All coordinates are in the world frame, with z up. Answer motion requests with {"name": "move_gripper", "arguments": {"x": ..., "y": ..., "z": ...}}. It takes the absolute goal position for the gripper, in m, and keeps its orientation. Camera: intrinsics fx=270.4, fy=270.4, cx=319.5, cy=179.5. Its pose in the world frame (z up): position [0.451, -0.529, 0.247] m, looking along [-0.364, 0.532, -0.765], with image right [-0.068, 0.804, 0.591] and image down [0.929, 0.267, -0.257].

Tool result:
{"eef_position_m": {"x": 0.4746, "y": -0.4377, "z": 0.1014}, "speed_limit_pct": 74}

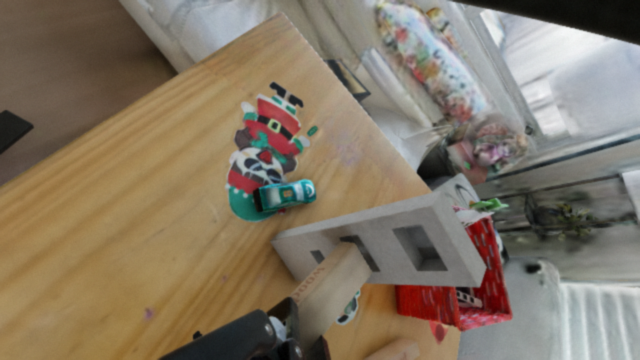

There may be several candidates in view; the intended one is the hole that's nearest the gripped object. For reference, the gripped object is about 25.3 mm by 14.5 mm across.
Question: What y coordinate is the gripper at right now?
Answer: -0.4377 m
